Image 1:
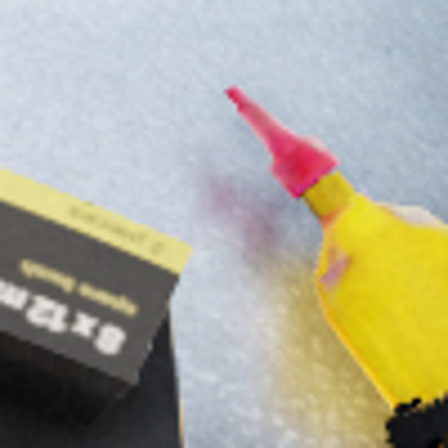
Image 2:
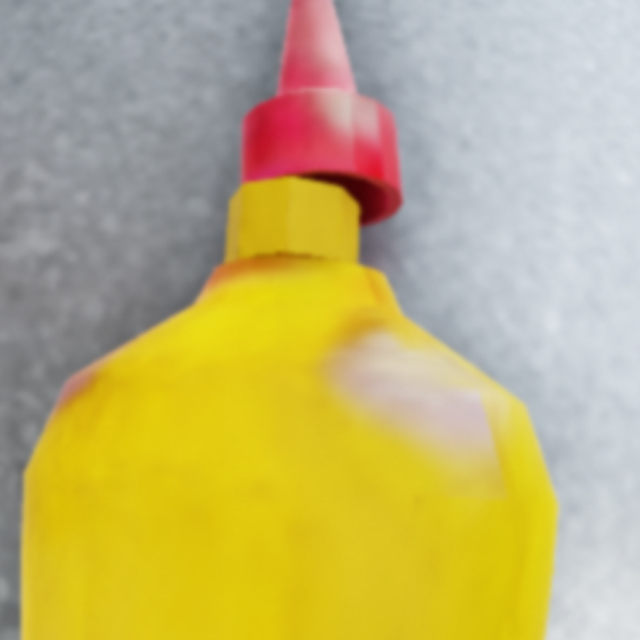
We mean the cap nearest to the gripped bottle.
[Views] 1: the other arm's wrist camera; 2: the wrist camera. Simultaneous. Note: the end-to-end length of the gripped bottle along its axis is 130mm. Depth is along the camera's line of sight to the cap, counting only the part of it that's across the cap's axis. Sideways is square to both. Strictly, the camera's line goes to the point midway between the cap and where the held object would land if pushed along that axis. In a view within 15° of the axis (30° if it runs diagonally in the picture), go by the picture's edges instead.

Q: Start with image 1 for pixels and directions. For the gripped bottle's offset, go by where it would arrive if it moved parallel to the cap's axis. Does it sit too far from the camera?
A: No.

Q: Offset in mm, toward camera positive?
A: 4.6 mm

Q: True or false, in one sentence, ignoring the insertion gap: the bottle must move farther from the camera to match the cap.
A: True, it must move farther from the camera.

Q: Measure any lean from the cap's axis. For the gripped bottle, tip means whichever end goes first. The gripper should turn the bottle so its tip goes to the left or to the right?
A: So the tip goes to the left.

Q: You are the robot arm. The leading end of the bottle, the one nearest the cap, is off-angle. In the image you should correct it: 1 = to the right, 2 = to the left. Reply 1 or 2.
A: 2

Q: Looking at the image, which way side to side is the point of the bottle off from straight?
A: Right
